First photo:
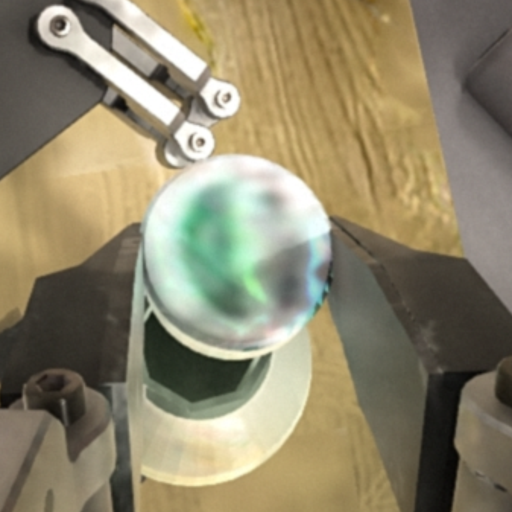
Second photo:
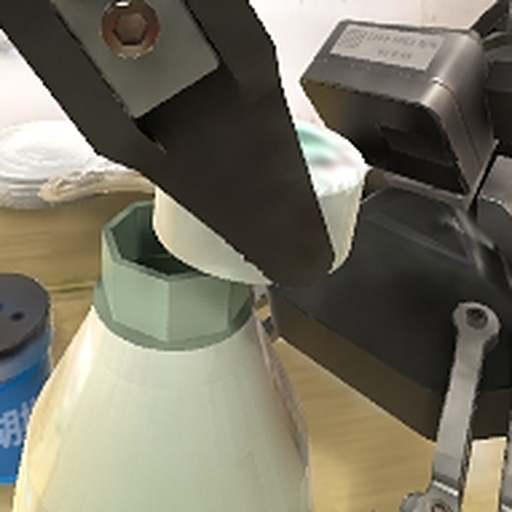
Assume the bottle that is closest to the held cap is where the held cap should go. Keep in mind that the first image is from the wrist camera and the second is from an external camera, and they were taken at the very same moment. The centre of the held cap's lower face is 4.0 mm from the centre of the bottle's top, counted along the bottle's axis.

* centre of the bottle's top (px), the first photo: (201, 337)
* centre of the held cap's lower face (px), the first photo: (231, 268)
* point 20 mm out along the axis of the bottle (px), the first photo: (208, 327)
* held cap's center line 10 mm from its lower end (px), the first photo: (235, 255)
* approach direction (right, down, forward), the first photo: [-0.03, 0.15, 0.99]
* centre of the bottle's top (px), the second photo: (176, 233)
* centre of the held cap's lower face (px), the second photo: (250, 228)
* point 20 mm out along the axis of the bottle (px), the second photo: (179, 122)
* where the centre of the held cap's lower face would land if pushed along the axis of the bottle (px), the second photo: (248, 250)
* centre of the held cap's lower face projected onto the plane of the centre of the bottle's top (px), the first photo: (229, 272)
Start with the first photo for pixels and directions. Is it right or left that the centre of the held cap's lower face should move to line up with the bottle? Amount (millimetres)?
left, 4.9 mm
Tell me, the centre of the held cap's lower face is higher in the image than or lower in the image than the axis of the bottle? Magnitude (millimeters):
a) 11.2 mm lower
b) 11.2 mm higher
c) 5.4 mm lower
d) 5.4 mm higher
b
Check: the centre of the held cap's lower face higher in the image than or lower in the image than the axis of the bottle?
higher
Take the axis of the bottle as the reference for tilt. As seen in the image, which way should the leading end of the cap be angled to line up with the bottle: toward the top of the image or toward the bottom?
top
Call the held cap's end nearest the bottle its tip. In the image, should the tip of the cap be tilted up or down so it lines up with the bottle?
up
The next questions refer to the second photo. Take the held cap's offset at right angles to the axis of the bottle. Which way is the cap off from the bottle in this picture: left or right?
right
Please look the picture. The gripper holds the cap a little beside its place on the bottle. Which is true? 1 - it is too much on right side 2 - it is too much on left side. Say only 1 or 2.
1
